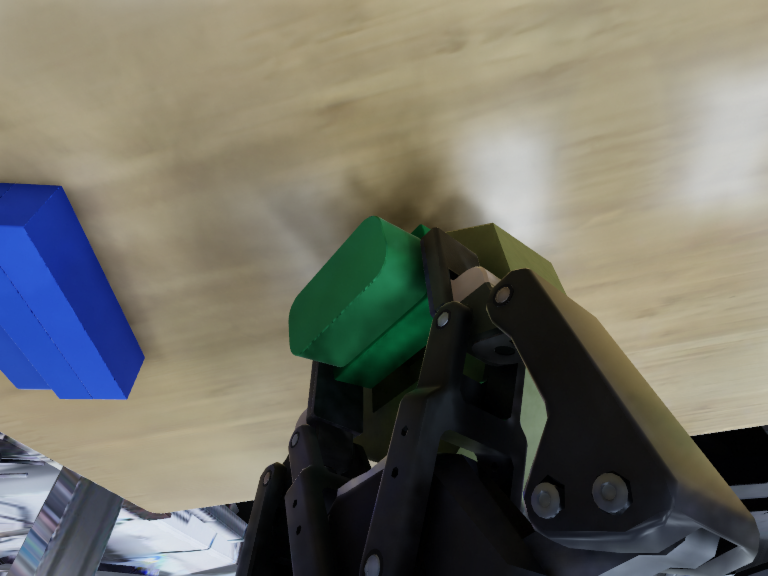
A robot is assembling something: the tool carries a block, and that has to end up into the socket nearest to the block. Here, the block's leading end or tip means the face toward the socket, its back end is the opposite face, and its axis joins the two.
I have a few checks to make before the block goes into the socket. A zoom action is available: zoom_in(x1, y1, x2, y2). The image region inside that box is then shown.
zoom_in(250, 150, 540, 440)
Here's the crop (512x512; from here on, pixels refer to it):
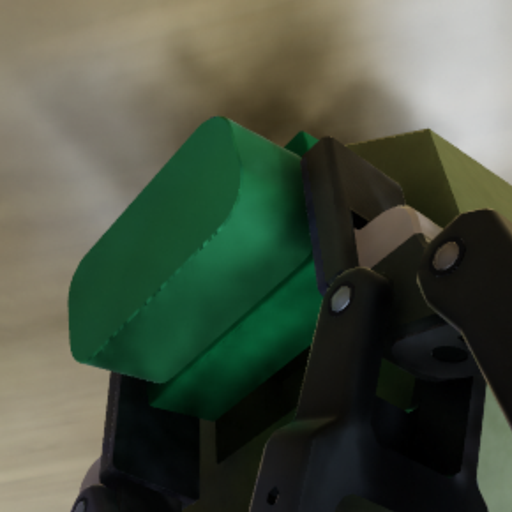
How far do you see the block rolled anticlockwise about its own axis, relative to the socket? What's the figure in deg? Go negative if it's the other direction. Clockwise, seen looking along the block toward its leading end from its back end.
1.9
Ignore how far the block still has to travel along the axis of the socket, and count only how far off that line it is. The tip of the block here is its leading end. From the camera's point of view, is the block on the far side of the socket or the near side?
The far side
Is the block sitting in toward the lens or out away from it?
out
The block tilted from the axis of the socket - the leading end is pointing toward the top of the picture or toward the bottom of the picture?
up
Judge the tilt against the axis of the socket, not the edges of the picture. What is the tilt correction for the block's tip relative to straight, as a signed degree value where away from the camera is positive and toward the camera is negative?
-7.7°
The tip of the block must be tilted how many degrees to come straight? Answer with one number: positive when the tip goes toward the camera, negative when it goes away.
+7.7°
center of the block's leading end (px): [284, 296]
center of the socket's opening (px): [298, 339]
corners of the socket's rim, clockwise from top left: [213, 353], [386, 204], [416, 319], [216, 465]
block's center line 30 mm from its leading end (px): [180, 257]
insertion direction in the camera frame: [0.80, 0.41, 0.45]
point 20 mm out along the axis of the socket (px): [228, 306]
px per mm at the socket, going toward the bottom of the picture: 4.4
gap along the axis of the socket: 5.5 mm
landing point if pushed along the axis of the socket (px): [303, 305]
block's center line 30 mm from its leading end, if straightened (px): [176, 243]
